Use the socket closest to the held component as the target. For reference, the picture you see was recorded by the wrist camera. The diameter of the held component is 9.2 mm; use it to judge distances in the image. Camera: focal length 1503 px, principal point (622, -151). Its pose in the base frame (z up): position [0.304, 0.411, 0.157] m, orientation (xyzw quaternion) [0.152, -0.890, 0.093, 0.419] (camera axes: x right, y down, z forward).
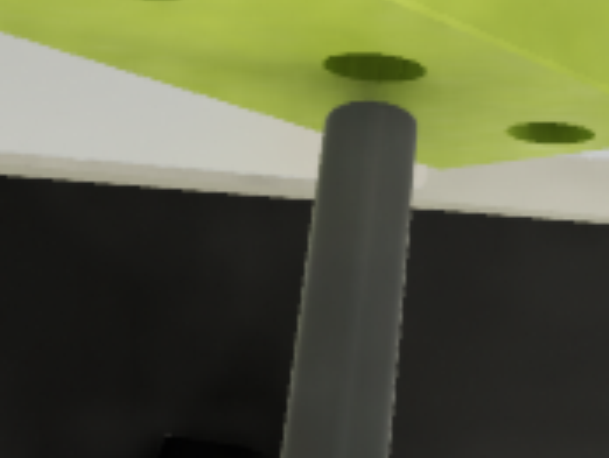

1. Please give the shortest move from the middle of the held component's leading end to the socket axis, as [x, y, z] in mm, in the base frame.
[5.4, -1.1, 5.3]
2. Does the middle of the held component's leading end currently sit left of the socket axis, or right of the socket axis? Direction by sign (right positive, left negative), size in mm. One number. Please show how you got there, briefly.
Leading end at (372, 117), socket at (374, 67)
Gap along the axis ≈ 2.9 mm
Pushed straight in, it lands at (375, 89)
Its miss has a component of 2.7 px right
Scale that way ≈ 10.45 px/mm
Offset = 2.7 / 10.45 = 0.3 mm
=> +0.3
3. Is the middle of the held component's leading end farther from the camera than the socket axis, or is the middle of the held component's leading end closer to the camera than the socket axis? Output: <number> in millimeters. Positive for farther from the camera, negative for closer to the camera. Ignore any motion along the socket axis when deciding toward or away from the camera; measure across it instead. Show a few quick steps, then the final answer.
Leading end at (372, 117), socket at (374, 67)
Gap along the axis ≈ 2.9 mm
Pushed straight in, it lands at (375, 89)
Its miss has a component of 21.1 px farther from the camera
Scale that way ≈ 2.76 px/mm
Offset = 21.1 / 2.76 = 7.6 mm
=> +7.6
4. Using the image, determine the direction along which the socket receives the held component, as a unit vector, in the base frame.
[0.00, -0.98, -0.20]
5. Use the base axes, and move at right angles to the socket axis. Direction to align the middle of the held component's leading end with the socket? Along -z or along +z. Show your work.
Move right ≈ -0.3 mm, along [-0.73, -0.14, 0.67]
Move farther from the camera ≈ -7.7 mm, along [-0.68, 0.15, -0.72]
z: -0.3 × 0.67 + -7.7 × -0.72 = 5.3 mm
=> +z
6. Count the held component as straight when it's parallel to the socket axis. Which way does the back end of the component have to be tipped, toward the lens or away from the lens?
Away from the lens
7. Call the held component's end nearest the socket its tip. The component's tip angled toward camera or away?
away
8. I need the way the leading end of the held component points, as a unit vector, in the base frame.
[-0.14, -0.93, -0.34]
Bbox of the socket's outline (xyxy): [322, 52, 426, 82]
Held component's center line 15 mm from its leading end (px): (356, 266)
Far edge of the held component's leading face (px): (370, 137)
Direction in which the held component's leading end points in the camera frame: [0.00, -0.81, 0.59]
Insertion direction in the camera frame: [0.03, -0.91, 0.41]
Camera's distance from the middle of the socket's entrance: 14.5 cm
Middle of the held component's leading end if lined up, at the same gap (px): (371, 97)
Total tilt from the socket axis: 12°
